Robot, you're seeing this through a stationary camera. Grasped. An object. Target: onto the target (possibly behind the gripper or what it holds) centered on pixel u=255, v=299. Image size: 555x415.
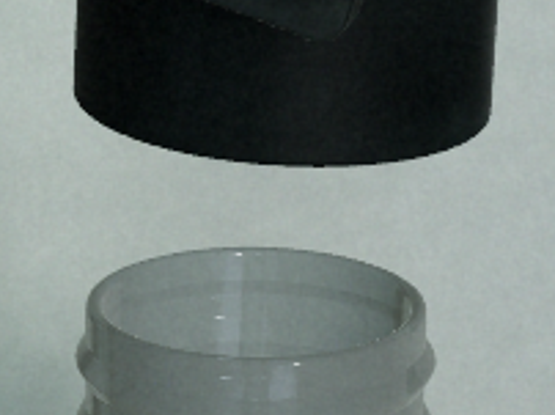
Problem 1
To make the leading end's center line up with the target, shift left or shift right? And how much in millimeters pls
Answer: left, 2.3 mm
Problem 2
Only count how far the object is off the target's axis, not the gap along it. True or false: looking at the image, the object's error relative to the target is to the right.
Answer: True
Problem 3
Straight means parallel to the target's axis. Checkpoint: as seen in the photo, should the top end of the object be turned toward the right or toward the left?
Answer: left
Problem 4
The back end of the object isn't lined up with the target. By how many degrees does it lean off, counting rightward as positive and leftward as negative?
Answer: +2°
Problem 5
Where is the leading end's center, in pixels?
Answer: (280, 103)
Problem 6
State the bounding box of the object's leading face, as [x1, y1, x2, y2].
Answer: [72, 44, 489, 169]
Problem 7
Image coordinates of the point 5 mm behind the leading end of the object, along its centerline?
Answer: (283, 54)
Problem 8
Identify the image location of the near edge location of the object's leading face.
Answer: (280, 168)
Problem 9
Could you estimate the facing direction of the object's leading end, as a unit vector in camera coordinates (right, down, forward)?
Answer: [-0.03, 0.94, 0.33]
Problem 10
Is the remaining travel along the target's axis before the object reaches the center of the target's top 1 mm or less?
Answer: no
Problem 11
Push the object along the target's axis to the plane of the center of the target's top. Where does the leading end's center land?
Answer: (277, 303)
